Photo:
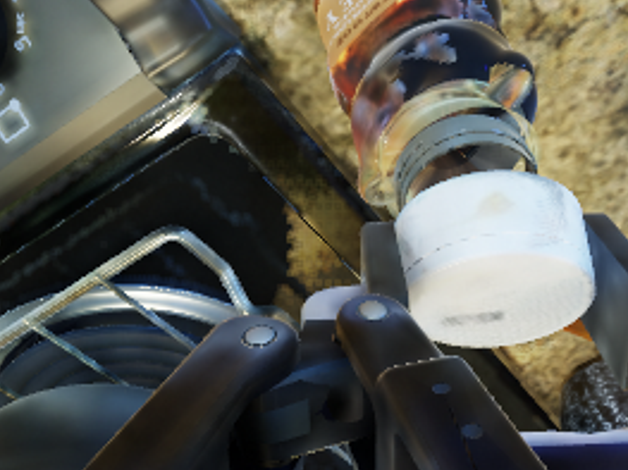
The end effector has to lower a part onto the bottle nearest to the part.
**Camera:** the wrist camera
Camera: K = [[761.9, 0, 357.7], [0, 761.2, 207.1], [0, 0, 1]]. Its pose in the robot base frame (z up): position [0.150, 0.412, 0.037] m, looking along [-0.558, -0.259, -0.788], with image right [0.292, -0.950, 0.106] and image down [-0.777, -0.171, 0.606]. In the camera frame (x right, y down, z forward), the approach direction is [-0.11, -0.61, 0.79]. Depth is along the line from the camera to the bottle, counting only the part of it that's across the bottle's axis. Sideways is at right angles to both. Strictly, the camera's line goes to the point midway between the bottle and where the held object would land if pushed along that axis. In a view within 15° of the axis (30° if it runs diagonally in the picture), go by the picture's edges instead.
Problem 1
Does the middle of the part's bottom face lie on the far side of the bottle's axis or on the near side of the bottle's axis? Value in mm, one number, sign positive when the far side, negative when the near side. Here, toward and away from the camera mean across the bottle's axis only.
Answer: -2.9
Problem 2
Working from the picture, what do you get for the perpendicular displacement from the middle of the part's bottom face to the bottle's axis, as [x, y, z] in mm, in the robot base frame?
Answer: [-2.7, -1.3, 0.0]
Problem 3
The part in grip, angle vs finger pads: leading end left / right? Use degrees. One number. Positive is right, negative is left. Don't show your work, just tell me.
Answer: 0
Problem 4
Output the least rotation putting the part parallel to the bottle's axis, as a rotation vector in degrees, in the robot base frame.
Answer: [-1, 16, 0]
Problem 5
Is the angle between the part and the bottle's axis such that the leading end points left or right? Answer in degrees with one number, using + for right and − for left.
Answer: 10
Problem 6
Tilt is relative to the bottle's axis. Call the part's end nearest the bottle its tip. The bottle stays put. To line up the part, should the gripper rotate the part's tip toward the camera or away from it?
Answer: Rotate the tip 13° away from the camera.
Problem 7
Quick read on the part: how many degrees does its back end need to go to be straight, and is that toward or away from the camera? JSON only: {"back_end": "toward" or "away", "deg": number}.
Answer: {"back_end": "toward", "deg": 13}
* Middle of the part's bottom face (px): [485, 229]
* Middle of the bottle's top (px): [471, 200]
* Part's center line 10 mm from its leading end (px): [491, 267]
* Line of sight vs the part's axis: 56 deg
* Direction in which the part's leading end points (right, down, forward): [-0.03, -0.80, 0.60]
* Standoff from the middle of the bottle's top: 14.4 mm
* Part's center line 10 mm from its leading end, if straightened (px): [497, 259]
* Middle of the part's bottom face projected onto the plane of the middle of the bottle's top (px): [470, 190]
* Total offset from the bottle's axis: 3.0 mm
